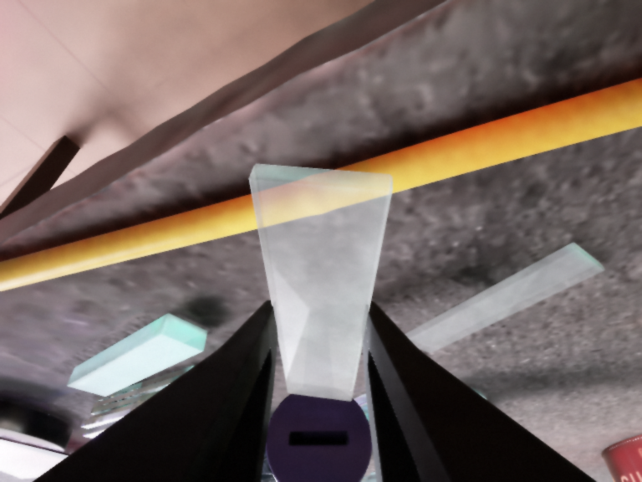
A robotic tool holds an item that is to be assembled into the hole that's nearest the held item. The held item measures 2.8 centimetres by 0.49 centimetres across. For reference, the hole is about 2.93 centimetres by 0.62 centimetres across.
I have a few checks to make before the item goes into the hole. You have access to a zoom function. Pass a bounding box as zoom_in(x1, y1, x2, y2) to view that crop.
zoom_in(210, 252, 440, 482)
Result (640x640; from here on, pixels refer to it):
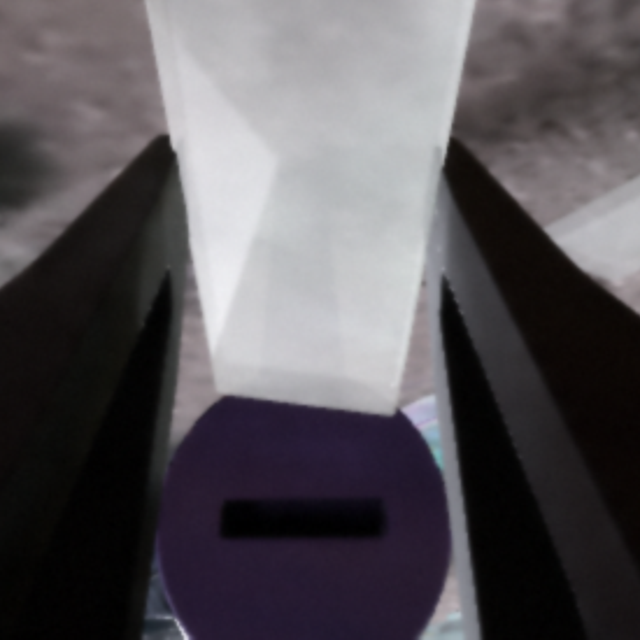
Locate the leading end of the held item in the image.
(306, 389)
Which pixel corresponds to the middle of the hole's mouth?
(303, 517)
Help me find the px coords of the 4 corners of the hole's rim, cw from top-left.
(221, 499), (386, 497), (388, 536), (219, 538)
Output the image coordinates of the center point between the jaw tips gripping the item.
(306, 178)
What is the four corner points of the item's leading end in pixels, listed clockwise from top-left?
(221, 363), (397, 385), (394, 417), (216, 394)
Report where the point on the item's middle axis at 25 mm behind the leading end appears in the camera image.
(307, 325)
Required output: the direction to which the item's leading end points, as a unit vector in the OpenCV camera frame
[0.00, 0.66, 0.75]
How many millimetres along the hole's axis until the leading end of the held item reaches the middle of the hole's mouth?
Unclear when looking along the axis: roughly 19 to 40 mm. A look from the side would settle it.
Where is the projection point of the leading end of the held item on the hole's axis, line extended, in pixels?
(304, 455)
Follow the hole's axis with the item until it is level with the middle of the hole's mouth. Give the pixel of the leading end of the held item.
(305, 458)
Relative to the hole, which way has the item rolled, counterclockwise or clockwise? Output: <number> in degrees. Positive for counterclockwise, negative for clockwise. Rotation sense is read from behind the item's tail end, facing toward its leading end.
-8
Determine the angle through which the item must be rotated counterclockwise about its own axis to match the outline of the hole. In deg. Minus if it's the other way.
8
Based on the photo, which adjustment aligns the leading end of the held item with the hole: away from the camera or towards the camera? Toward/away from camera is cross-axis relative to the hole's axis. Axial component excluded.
towards
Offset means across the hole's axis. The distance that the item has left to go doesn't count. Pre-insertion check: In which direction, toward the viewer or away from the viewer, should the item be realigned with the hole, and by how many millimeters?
Toward the viewer, 9.8 mm
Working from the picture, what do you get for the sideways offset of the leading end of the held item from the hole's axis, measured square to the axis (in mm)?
9.8
